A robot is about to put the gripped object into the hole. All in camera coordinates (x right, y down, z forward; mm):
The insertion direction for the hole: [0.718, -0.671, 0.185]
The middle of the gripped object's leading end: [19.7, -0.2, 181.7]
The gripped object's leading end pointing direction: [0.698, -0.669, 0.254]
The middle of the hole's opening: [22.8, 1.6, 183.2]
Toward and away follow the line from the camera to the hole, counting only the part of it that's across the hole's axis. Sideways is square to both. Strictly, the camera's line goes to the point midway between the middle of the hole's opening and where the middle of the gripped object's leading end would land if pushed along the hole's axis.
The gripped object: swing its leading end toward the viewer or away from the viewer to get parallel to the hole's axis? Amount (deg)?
Toward, 4.0°

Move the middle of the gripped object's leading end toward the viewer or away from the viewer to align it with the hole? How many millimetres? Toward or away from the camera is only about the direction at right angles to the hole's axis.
Away, 2 mm

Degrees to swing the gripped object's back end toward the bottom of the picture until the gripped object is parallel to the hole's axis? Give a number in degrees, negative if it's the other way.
-1.1

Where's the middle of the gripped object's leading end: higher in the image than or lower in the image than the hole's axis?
Higher
